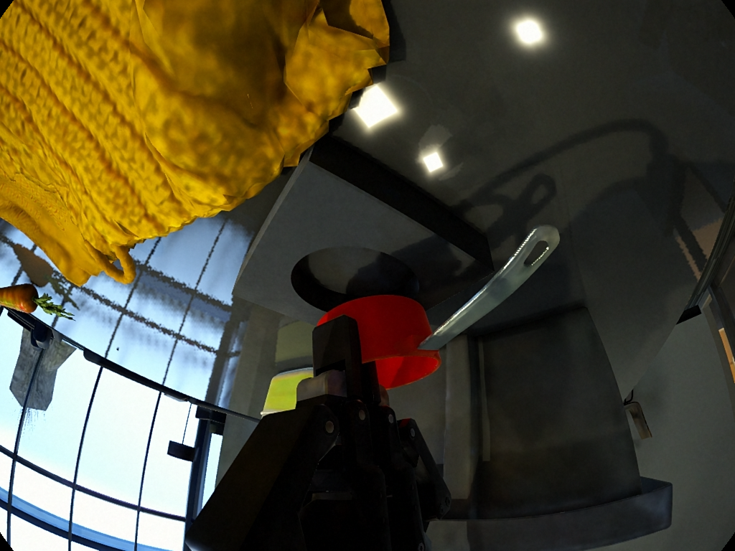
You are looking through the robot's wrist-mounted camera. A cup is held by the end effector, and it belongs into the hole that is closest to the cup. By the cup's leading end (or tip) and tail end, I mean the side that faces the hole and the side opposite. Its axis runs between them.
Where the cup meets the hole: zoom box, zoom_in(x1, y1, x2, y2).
zoom_in(260, 200, 500, 440)
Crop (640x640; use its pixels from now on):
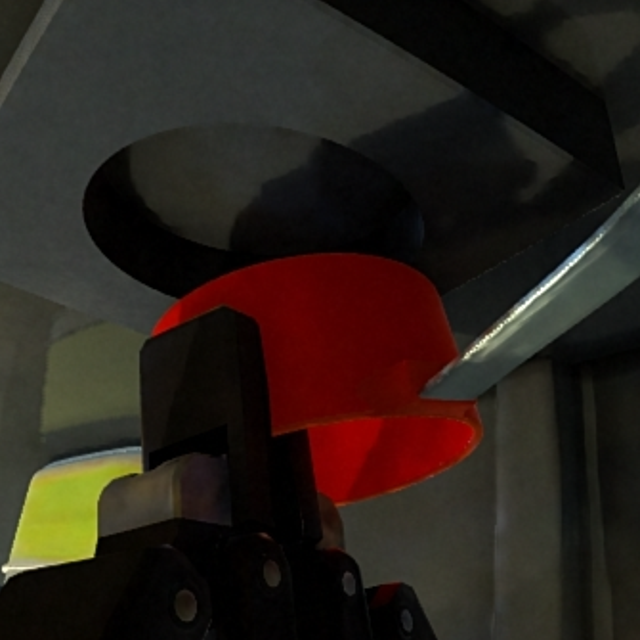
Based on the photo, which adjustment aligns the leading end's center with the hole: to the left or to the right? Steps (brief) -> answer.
Leading end at (293, 323), hole at (251, 235)
Gap along the axis ≈ 7.1 mm
Pushed straight in, it lands at (295, 293)
Its miss has a component of 49.4 px to the right
Scale that way ≈ 5.0 px/mm
Offset = 49.4 / 5.0 = 9.9 mm
Answer: left
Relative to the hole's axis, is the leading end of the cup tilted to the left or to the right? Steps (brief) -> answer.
Leading end at (293, 323)
30 mm back along its center line: (319, 461)
If it were straight, that would be at (284, 462)
The difference has a component of 35.4 px to the right
At about 5.24 px/mm, that's 35.4 / 5.24 = 6.8 mm
Its tail end leans asin(6.8 / 30) = 13° that way, so its leading end points to the left
Answer: left
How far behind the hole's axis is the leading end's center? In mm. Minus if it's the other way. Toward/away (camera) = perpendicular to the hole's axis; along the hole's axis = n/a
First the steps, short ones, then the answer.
Leading end at (293, 323), hole at (251, 235)
Gap along the axis ≈ 7.1 mm
Pushed straight in, it lands at (295, 293)
Its miss has a component of 54.3 px away from the viewer
Scale that way ≈ 2.59 px/mm
Offset = 54.3 / 2.59 = 21.0 mm
Answer: 21.0
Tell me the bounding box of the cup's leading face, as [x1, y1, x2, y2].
[151, 247, 433, 380]
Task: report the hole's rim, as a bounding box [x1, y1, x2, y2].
[83, 123, 423, 314]
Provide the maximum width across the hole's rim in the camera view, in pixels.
341 px
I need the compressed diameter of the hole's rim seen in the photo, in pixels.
189 px
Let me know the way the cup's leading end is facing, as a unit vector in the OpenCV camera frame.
[-0.16, -0.81, 0.56]
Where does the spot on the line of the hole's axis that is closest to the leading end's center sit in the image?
(247, 267)
